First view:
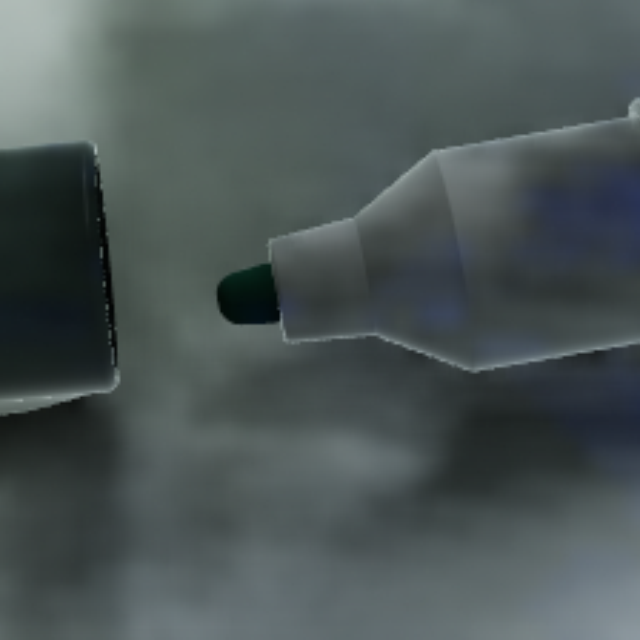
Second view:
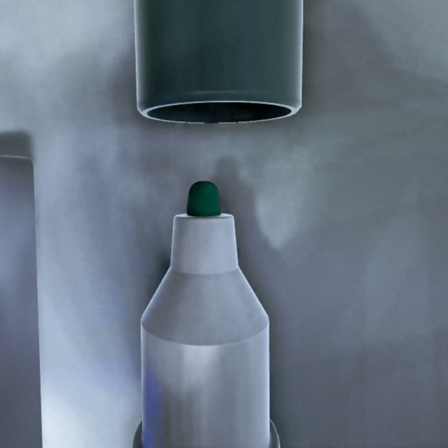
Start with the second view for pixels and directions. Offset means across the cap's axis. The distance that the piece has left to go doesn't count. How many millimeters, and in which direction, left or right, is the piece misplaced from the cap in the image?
2 mm, left

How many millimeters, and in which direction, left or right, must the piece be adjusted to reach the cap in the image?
2 mm, right

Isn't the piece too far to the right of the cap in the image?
No

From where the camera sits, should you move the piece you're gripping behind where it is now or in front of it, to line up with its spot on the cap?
In front

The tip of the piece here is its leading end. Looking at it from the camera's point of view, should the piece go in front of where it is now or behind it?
front

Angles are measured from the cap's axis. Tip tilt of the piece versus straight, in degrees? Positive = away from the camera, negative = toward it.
+4°
